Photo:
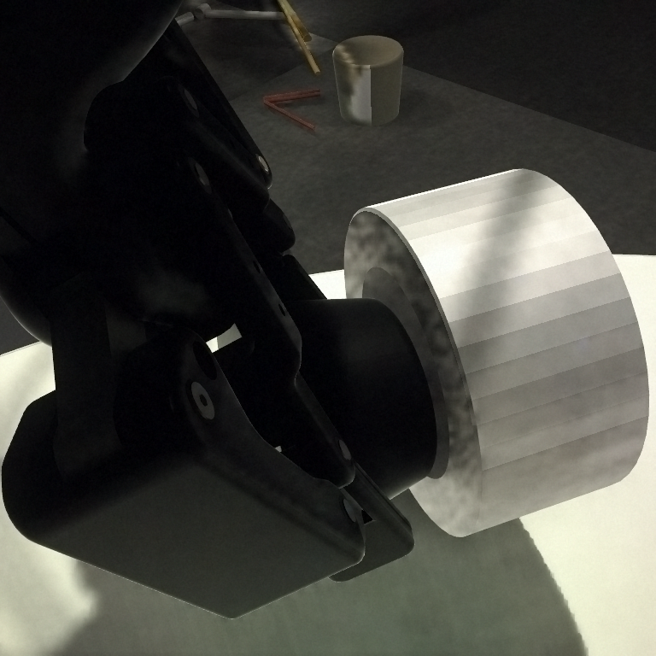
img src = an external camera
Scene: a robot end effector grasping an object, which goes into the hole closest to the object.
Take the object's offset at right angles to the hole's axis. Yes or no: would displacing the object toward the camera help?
No
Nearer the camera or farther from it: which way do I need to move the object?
Farther from it.
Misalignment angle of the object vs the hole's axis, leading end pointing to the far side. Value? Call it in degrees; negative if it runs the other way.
+3
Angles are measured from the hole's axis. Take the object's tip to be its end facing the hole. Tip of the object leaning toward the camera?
No
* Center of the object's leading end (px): (396, 387)
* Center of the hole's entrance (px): (401, 373)
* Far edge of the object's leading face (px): (370, 394)
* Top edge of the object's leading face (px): (368, 297)
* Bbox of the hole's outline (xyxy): [362, 267, 449, 478]
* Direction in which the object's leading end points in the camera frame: [0.93, -0.26, 0.26]
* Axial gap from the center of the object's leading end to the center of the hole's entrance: 4.7 mm
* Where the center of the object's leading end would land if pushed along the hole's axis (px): (413, 381)
